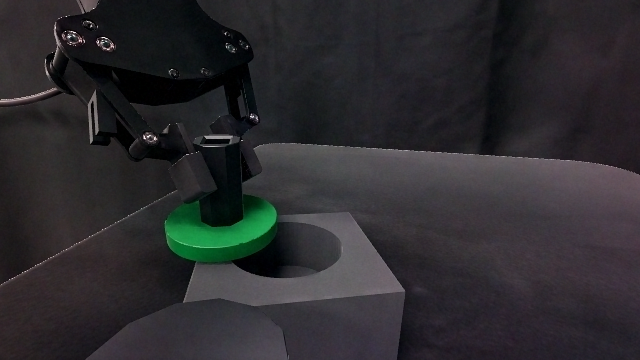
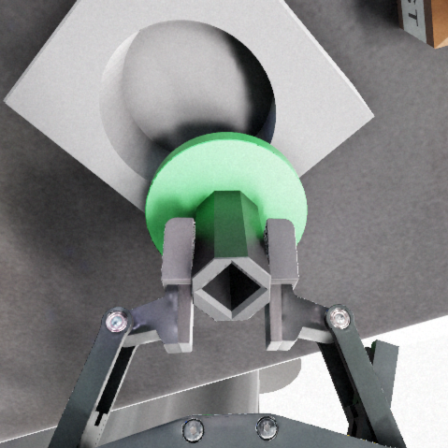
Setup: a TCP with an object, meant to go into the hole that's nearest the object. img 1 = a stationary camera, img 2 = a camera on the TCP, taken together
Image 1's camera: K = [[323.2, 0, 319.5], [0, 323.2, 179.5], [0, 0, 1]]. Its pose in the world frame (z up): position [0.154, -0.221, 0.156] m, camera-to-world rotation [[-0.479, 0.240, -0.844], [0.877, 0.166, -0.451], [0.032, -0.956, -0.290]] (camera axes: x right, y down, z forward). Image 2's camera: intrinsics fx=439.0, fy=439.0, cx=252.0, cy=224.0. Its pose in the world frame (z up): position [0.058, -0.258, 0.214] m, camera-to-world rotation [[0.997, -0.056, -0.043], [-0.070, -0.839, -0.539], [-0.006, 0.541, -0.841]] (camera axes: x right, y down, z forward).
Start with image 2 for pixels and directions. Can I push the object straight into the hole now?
Not yet. Swing the object's rear end 4° to the left and 5° further from the camera, pivoting on its leading end. Shift the object 18.8 mm to the left and 27.7 mm nearer to the camera. Then guide it straight in.
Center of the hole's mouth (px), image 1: x=286, y=245
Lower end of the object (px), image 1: x=224, y=229
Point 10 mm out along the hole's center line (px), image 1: x=286, y=227
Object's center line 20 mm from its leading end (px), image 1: x=221, y=194
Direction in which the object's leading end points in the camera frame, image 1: [-0.05, 0.92, 0.39]
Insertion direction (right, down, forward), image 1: [-0.03, 0.96, 0.29]
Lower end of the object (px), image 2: x=226, y=207
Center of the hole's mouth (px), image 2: x=188, y=115
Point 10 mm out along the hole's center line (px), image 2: x=183, y=127
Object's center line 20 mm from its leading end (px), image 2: x=228, y=235
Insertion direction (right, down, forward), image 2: [0.01, -0.54, 0.84]
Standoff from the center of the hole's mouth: 4.0 mm
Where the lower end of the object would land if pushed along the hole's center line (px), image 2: x=227, y=201
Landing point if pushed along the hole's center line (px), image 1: x=224, y=236
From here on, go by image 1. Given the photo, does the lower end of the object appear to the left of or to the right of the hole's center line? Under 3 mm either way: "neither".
Left
